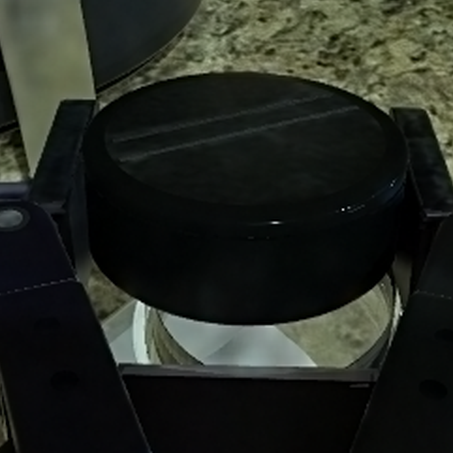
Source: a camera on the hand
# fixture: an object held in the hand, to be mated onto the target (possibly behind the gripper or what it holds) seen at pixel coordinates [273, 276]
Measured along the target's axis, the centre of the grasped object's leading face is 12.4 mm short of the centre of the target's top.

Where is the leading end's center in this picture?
[242, 230]
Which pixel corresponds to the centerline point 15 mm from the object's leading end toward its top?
[244, 156]
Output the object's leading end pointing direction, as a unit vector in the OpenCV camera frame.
[-0.02, 0.85, 0.52]
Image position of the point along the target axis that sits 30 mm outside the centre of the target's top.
[281, 166]
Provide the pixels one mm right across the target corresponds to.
5.3
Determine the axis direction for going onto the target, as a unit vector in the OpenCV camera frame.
[-0.01, 0.66, 0.75]
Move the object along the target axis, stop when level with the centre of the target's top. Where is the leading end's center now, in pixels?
[241, 271]
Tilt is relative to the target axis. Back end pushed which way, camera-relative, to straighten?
Toward the camera.
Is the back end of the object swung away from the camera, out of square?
Yes
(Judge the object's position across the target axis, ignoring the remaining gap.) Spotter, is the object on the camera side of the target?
No
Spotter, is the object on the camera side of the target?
No
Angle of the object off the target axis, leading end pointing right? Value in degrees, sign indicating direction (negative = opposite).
0.1
